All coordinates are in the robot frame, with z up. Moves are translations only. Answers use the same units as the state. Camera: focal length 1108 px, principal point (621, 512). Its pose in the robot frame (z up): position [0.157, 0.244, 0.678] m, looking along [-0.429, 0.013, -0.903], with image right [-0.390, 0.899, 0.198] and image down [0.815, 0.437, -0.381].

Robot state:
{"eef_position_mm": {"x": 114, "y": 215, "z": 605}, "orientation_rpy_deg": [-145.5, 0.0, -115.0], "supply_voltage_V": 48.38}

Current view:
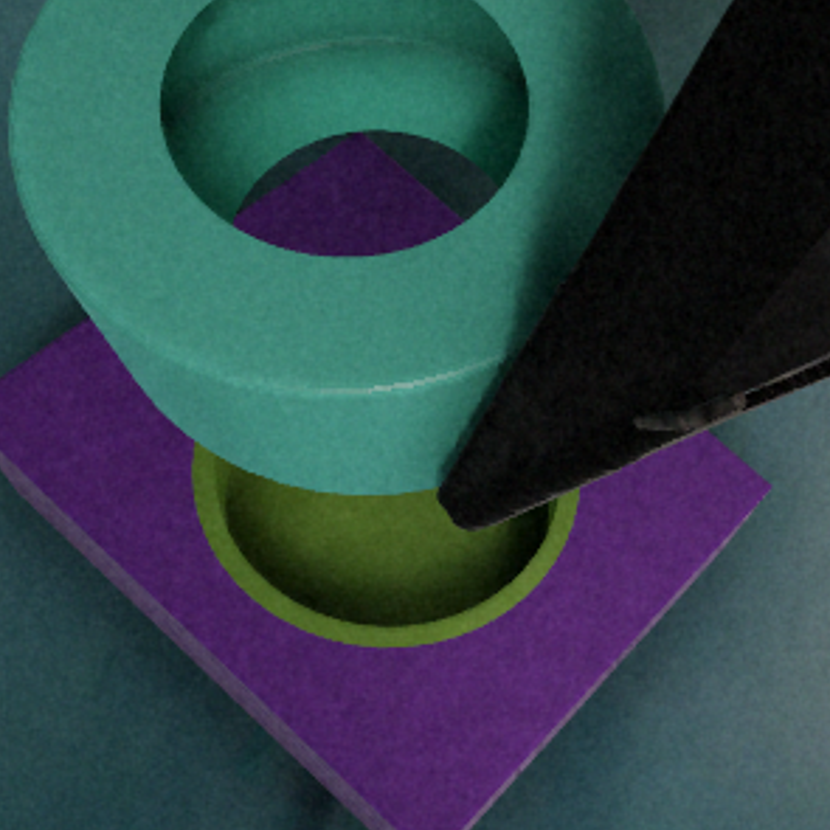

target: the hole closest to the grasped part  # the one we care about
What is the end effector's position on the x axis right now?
114
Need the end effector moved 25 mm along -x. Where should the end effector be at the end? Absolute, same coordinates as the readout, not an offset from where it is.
{"x": 89, "y": 215, "z": 605}
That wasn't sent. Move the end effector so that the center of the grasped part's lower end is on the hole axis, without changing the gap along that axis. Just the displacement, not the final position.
{"x": -7, "y": -1, "z": 0}
